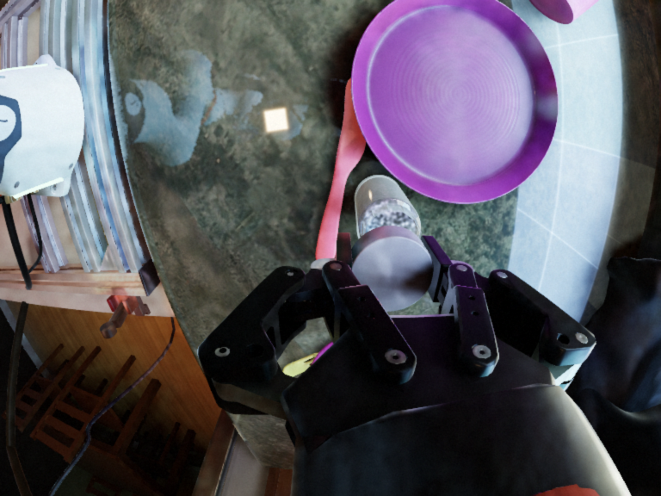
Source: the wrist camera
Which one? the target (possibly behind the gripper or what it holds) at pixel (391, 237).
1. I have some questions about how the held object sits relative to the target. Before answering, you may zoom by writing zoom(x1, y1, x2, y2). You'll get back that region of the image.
zoom(310, 180, 450, 320)
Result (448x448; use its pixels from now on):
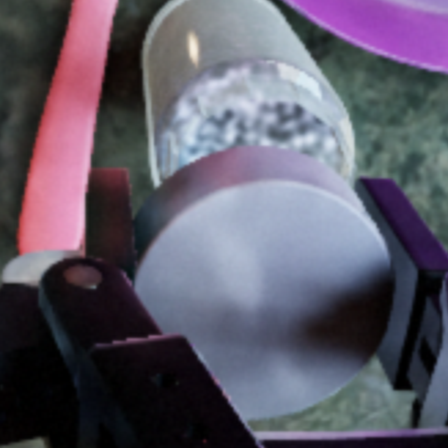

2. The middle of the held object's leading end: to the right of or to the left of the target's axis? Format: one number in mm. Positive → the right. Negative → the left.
-6

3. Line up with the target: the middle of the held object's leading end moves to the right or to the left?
right

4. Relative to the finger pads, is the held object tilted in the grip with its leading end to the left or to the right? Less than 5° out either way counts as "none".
none

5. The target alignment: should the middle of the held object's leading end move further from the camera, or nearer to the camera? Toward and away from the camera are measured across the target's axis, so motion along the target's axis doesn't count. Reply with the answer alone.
nearer

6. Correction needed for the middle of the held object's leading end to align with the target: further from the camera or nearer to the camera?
nearer

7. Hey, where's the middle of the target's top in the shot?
(262, 183)

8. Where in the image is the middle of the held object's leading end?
(249, 265)

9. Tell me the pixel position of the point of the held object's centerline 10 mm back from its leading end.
(258, 294)

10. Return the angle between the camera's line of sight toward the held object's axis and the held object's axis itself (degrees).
29

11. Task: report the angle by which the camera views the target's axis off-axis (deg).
25

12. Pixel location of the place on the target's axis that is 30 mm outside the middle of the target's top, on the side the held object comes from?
(286, 256)

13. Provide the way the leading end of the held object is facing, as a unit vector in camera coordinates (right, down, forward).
[0.02, -0.41, 0.91]

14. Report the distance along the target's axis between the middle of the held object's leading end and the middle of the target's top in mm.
26 mm

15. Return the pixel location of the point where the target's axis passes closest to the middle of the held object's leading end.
(283, 246)

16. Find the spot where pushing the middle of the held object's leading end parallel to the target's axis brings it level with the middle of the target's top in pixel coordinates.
(232, 200)
